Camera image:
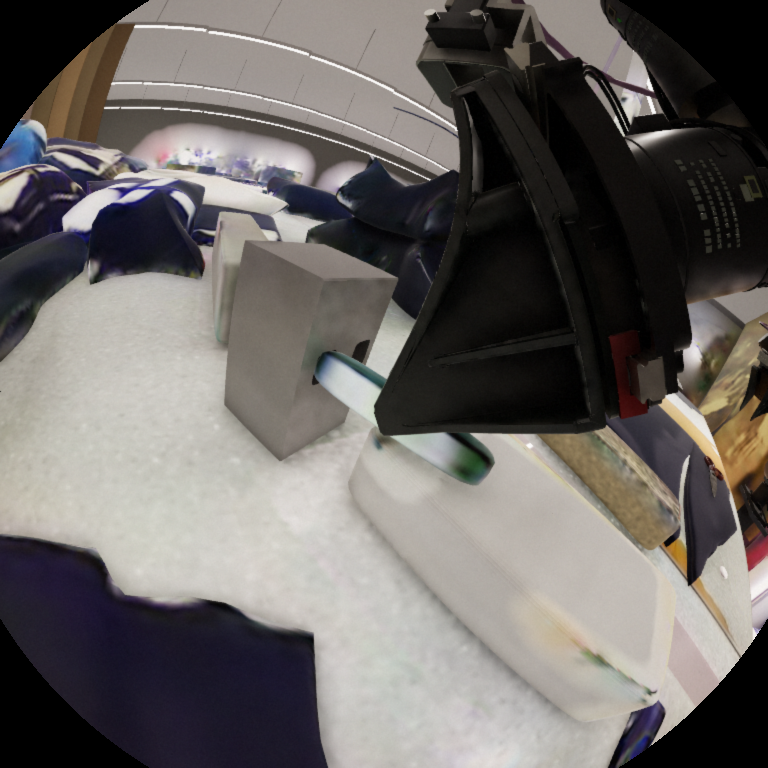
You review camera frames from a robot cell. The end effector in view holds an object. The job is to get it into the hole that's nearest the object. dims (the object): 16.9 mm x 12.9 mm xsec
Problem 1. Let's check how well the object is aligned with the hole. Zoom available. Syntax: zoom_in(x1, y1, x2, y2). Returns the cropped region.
zoom_in(280, 290, 380, 390)
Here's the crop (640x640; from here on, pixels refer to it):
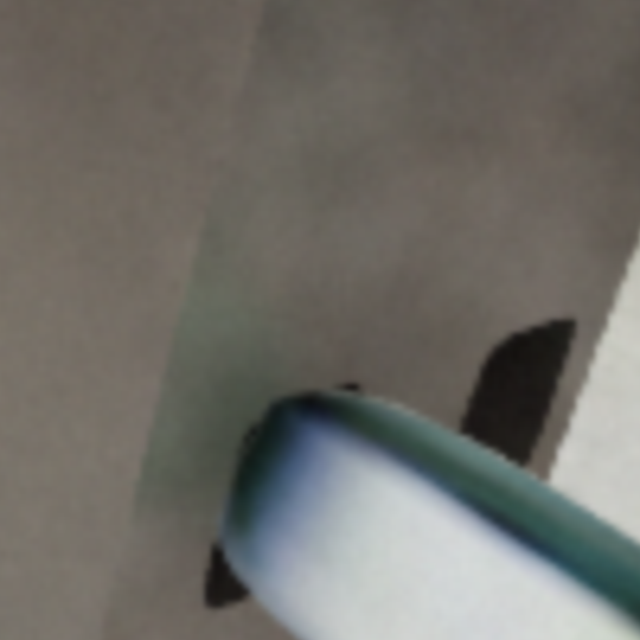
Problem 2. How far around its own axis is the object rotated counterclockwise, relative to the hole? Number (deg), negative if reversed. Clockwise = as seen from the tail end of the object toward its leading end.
-16
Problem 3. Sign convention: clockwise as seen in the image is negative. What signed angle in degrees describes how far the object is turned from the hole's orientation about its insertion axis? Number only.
-16
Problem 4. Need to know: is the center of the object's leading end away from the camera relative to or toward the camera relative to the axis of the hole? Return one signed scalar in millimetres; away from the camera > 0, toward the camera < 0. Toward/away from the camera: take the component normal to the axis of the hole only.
-8
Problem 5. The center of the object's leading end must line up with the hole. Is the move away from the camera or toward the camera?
away
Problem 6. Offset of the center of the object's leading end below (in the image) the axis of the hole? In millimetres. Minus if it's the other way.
-2
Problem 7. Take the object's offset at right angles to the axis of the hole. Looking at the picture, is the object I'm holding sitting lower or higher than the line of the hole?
higher
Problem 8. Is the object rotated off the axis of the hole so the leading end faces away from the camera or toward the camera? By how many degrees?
toward, 2°
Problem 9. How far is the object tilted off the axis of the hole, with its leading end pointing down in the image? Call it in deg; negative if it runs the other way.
+1
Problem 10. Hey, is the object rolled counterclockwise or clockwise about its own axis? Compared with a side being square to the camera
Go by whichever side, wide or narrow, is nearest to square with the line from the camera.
counterclockwise
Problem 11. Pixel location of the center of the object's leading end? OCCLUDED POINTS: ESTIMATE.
[262, 454]
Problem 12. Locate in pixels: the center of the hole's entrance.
[283, 497]
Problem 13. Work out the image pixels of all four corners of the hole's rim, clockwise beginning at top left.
[248, 415], [374, 375], [314, 569], [193, 620]
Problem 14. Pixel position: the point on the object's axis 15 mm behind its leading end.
[425, 566]
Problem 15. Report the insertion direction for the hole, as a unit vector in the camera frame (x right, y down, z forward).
[-0.79, -0.53, 0.32]
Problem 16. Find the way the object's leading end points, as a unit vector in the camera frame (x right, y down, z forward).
[-0.80, -0.53, 0.29]
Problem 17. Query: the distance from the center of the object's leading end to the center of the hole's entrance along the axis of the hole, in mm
1 mm
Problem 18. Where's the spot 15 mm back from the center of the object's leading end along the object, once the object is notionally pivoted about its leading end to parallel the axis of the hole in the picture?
[421, 567]
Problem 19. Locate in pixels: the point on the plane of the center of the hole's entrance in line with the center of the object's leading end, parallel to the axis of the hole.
[249, 445]
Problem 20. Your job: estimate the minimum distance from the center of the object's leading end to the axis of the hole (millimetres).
8 mm
